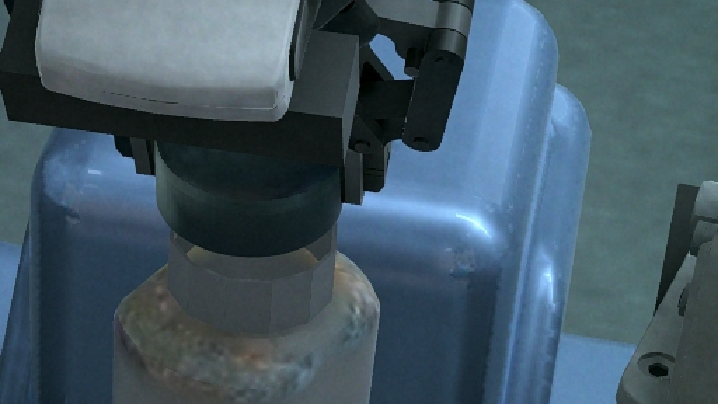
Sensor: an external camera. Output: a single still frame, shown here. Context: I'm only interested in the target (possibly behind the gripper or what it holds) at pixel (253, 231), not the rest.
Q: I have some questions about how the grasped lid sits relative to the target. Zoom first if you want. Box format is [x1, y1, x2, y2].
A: [100, 60, 420, 380]
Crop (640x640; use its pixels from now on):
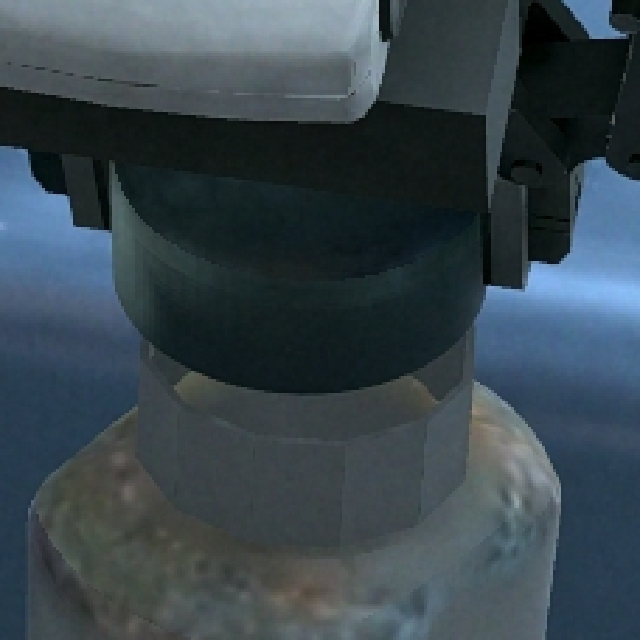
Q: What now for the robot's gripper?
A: Tilt the grasped lid's top 4° further from the camera, pivoting on its lower end. Move the grasped lid 2.0 mm to the right and 10.4 mm nearer to the camera. Then push it straight on.
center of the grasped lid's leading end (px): [300, 270]
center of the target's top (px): [308, 341]
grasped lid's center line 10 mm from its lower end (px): [301, 223]
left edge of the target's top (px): [138, 331]
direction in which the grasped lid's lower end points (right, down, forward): [-0.05, 0.76, 0.65]
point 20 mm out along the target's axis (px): [314, 241]
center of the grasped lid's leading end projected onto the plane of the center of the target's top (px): [298, 302]
